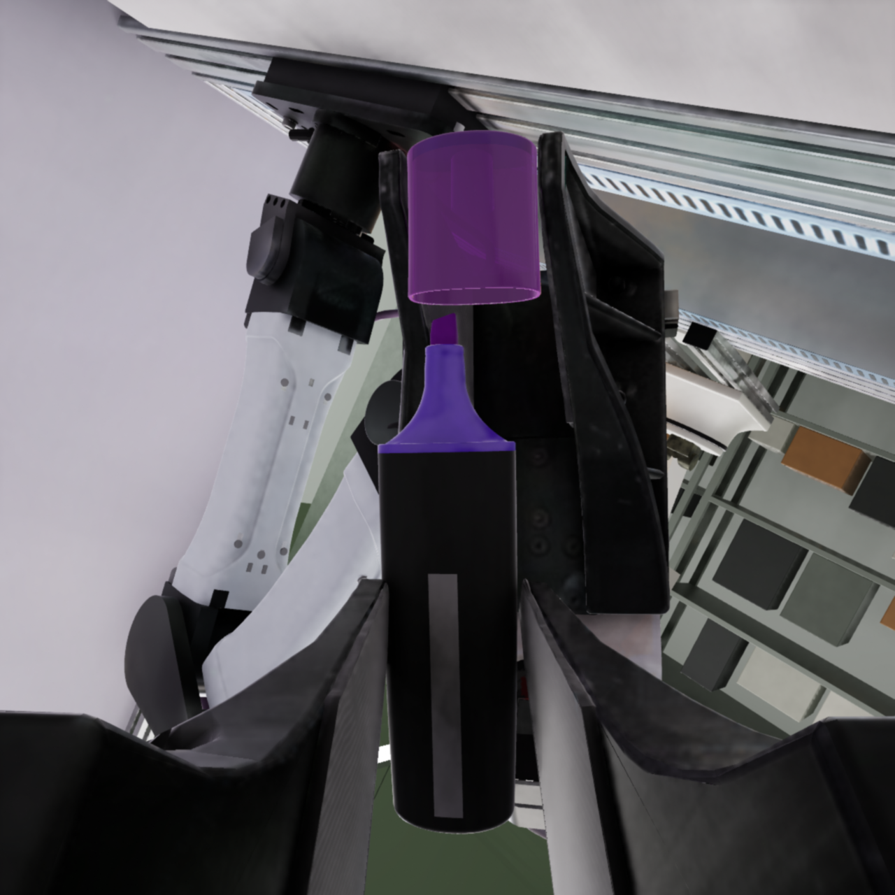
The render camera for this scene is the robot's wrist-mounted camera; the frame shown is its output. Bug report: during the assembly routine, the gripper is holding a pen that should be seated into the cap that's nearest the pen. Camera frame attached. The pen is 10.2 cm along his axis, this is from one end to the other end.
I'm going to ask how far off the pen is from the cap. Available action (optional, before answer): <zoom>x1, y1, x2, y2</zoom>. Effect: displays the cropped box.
<zoom>270, 150, 600, 480</zoom>
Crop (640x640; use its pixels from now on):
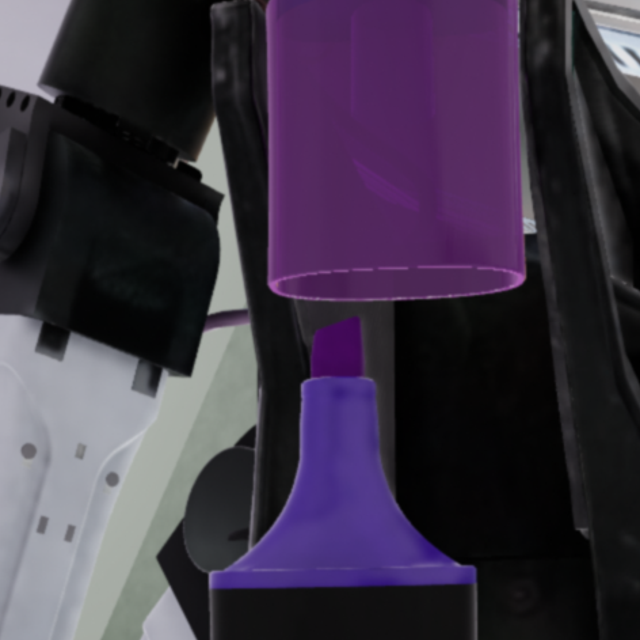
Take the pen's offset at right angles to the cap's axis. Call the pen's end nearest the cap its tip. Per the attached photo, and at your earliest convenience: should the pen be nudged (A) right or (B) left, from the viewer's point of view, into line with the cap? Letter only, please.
A
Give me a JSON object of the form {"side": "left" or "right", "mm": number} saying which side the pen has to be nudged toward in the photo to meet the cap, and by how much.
{"side": "right", "mm": 6.1}
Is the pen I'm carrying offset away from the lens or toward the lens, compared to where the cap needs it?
It's offset toward the lens.
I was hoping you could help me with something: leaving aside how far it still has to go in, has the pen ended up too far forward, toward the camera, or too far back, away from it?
forward
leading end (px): [338, 317]
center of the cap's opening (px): [396, 284]
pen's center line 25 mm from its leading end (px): [343, 559]
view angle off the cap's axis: 78°
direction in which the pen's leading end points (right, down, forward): [-0.02, -1.00, 0.00]
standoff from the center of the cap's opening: 3.8 mm
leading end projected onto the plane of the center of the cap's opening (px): [337, 280]
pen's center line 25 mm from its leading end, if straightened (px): [342, 559]
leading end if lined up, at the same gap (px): [397, 321]
